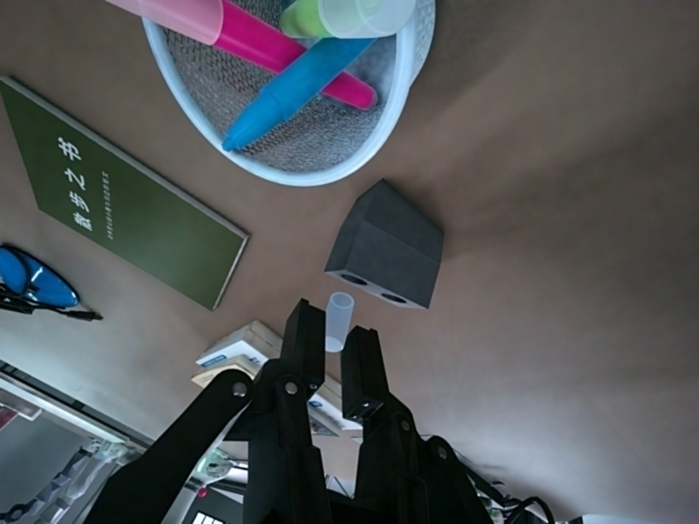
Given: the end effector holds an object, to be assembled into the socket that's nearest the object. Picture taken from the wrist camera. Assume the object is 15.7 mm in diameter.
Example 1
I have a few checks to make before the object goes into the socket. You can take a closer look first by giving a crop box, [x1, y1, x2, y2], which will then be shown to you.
[270, 220, 390, 340]
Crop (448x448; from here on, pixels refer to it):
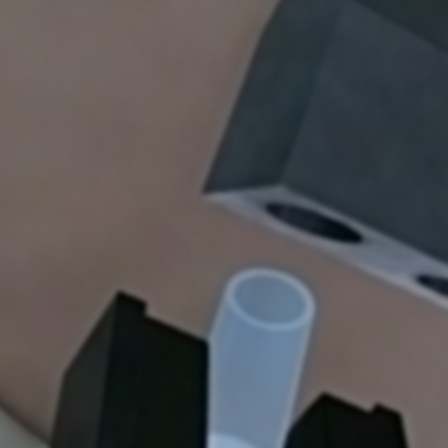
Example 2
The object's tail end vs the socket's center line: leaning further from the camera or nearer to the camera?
nearer
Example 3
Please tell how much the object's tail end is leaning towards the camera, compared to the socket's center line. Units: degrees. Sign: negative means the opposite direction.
32.2
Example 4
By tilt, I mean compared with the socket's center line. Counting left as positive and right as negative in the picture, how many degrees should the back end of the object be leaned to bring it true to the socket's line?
3.2°
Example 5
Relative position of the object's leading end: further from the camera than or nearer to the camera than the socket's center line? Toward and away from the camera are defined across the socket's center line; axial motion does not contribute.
further
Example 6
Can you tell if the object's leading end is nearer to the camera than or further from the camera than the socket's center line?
further
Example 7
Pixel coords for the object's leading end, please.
(269, 300)
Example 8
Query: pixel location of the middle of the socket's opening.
(313, 223)
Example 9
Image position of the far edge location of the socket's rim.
(310, 233)
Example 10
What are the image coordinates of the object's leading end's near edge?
(277, 271)
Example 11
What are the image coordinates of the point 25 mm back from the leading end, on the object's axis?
(235, 423)
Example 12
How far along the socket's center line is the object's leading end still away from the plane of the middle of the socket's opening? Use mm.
14 mm
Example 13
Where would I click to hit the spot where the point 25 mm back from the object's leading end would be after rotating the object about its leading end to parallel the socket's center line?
(219, 445)
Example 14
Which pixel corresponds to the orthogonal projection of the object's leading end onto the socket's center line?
(286, 301)
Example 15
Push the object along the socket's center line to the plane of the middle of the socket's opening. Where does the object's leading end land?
(296, 225)
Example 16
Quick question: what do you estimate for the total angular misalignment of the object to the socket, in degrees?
32.3°
